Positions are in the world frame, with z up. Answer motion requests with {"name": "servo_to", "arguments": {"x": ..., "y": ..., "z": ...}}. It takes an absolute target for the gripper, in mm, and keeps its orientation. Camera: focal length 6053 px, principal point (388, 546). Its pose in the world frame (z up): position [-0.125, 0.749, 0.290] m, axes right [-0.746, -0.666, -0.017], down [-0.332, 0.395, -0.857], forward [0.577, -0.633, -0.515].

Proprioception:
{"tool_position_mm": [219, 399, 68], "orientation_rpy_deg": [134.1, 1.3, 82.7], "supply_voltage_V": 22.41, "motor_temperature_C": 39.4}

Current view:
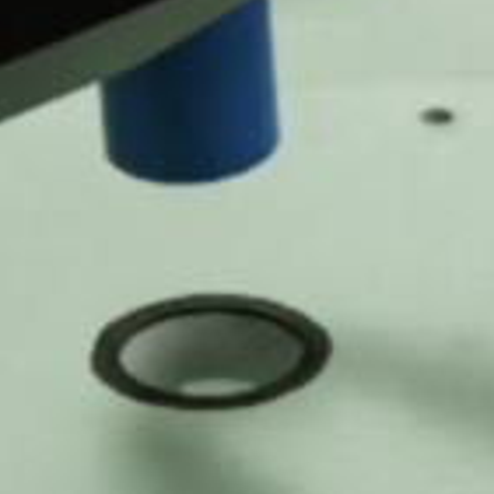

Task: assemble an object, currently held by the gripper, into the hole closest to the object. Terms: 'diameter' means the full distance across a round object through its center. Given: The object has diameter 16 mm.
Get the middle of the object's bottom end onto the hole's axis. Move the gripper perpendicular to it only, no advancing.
{"name": "servo_to", "arguments": {"x": 221, "y": 395, "z": 68}}
